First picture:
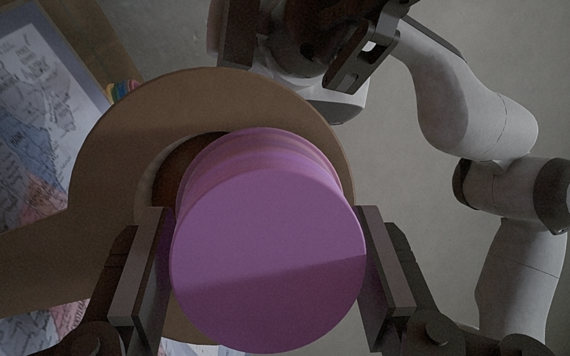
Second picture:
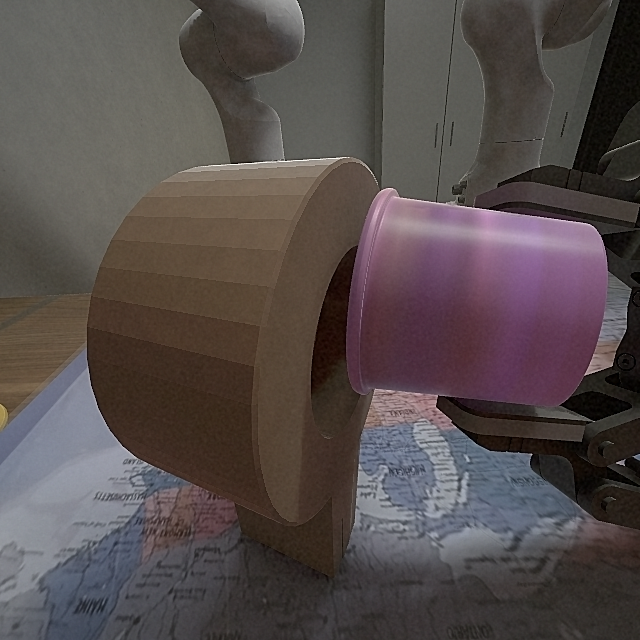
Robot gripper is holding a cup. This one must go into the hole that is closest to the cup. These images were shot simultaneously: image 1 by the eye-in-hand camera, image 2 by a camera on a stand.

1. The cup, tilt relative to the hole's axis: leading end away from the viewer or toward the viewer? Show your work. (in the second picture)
Leading end at (374, 294)
50 mm back along its center line: (544, 315)
If it were straight, that would be at (547, 313)
The difference has a component of 2.6 px away from the viewer
At about 0.93 px/mm, that's 2.6 / 0.93 = 2.8 mm
Its rear end leans asin(2.8 / 50) = 3° that way, so its leading end points toward the viewer
=> Toward

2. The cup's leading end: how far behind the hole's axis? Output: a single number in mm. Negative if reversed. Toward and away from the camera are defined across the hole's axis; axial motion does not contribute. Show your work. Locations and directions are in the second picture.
The second picture: leading end at (374, 294), hole at (352, 341)
The first picture: leading end at (261, 210), hole at (218, 212)
Let g be the gap along the axis, d the offset away from the second picture's camera, and s the offset downward in the second picture
s ≈ -17.7 mm
In the second picture it looks 5.0 mm out along the axis: 0.96 g + 0.29 d + 0.02 s = 5.0
In the first picture it looks -5.8 mm out along the axis: 0.23 g + 0.95 d + 0.21 s = -5.8
Solving: g = 6.7 mm, d = -3.8 mm
=> -3.8
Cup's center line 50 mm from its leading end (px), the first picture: (269, 260)
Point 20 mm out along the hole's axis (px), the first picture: (214, 224)
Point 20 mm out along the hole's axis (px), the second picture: (407, 351)
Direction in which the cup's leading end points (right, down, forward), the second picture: [-0.93, -0.15, 0.34]
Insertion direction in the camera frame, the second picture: [-0.91, -0.14, 0.39]
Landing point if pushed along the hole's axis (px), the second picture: (356, 292)
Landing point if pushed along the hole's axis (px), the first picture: (261, 207)
